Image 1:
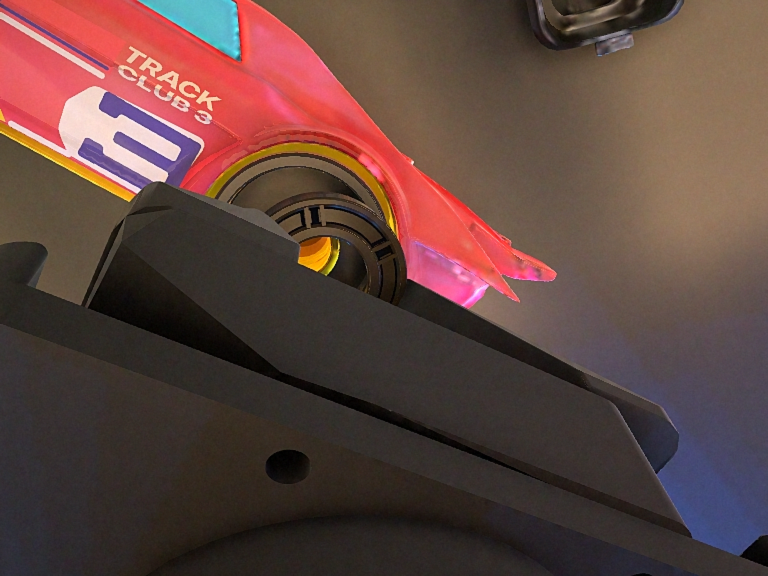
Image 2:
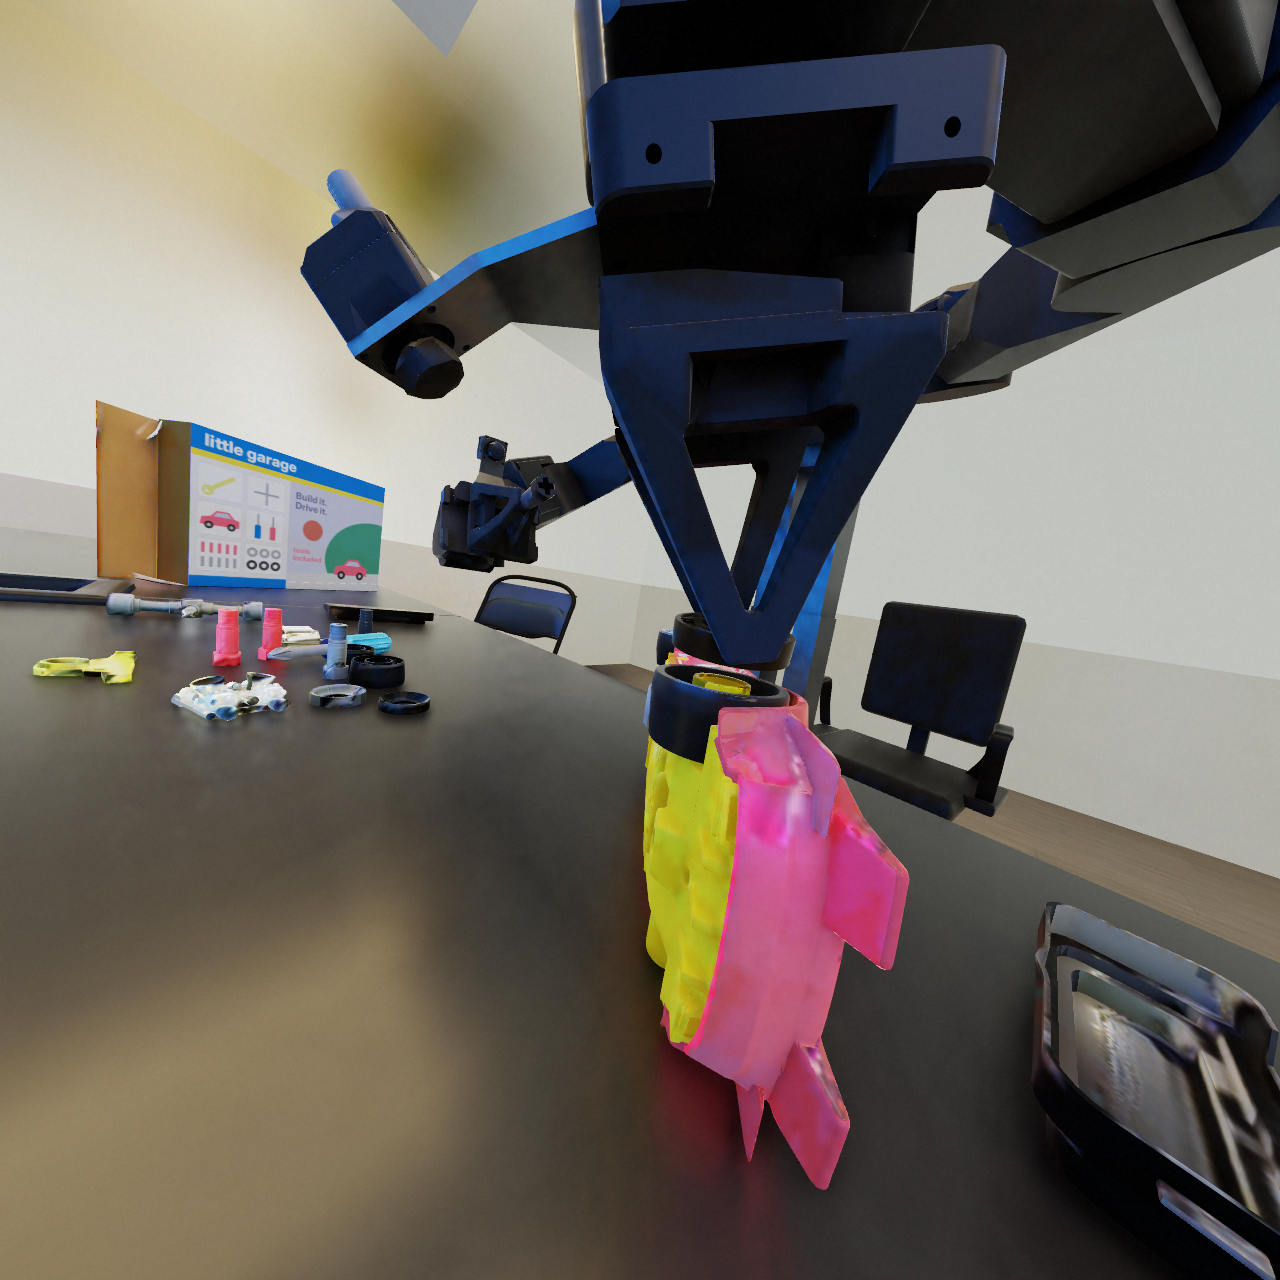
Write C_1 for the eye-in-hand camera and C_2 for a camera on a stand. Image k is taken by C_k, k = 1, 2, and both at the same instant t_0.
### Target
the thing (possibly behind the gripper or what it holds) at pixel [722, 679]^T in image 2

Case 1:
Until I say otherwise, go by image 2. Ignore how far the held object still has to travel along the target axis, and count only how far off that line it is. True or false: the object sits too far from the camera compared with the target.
False
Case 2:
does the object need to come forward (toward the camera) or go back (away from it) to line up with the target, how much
back, 6.1 mm
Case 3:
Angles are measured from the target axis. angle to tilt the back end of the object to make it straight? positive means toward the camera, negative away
-7°
